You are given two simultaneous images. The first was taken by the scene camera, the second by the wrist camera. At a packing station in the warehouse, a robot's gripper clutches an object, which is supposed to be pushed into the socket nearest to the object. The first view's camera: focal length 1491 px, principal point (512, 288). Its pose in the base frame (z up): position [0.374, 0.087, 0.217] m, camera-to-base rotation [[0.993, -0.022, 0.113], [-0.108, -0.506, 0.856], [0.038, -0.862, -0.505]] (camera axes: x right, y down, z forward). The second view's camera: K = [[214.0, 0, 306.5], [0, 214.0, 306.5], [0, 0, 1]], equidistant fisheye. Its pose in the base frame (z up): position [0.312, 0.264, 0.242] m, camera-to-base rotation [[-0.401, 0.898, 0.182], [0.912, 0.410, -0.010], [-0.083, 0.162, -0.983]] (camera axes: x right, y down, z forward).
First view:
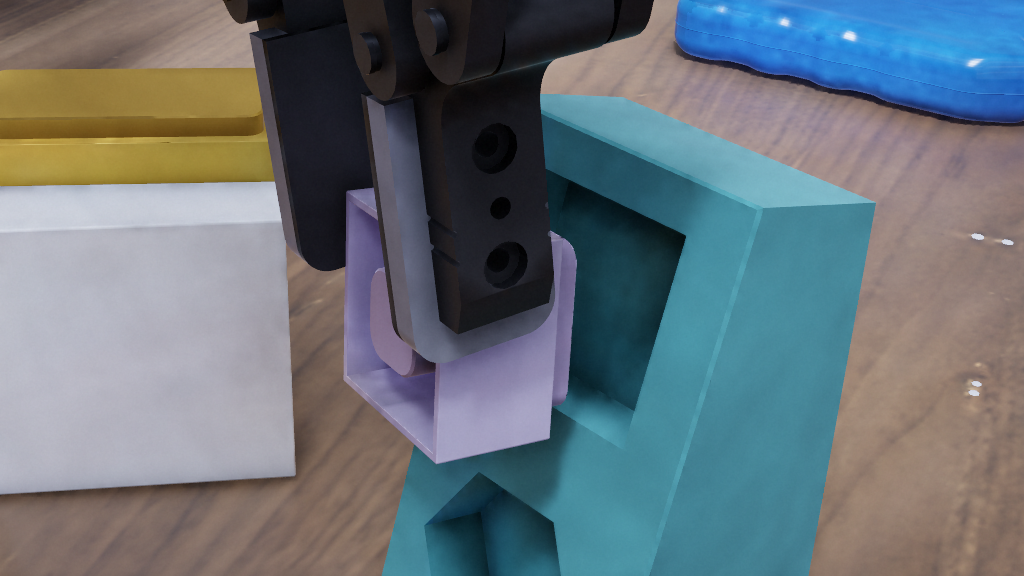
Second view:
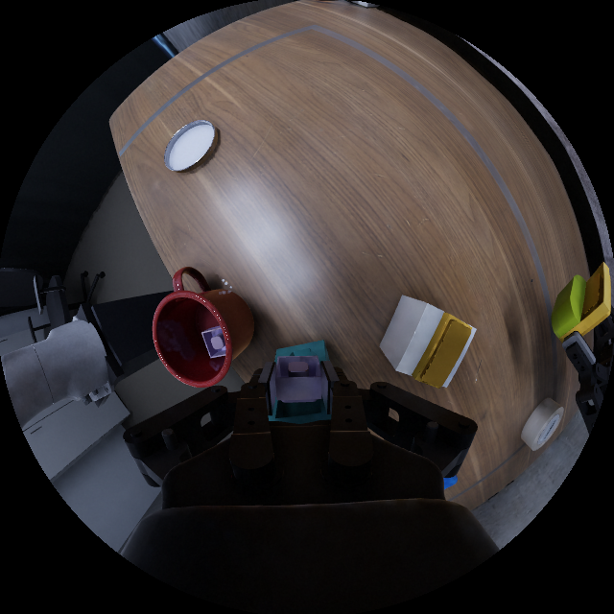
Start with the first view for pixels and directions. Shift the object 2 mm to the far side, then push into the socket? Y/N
No. That move goes the wrong way. Tilt the object's rear end 2.9° toward the top of the picture and 17.4° to the near side, pivoting on its leading end. Twist it 4.9° clockwise, as seen from its rear end. Shift the object 2 mm to the near side. Then guide it straight in.
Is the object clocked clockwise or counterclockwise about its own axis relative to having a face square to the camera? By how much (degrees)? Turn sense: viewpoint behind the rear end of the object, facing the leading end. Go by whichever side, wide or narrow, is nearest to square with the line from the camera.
clockwise, 24.7°
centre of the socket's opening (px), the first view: (569, 299)
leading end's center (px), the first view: (527, 299)
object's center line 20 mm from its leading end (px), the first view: (412, 319)
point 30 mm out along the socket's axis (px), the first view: (433, 314)
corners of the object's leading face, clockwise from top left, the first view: (488, 193), (579, 245), (567, 411), (481, 347)
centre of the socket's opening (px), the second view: (298, 398)
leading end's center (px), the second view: (298, 391)
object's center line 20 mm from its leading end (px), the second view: (298, 370)
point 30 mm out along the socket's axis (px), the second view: (287, 372)
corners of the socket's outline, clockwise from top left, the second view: (279, 386), (319, 379), (321, 412), (275, 418)
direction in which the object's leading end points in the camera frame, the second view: [0.01, 0.97, 0.25]
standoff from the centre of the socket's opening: 7 mm
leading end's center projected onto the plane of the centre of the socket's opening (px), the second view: (301, 397)
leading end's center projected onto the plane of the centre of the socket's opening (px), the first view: (558, 296)
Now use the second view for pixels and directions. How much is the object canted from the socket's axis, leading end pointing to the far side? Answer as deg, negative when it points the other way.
-5.6
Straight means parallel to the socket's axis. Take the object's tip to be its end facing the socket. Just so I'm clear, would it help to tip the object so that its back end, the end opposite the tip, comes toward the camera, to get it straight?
Yes
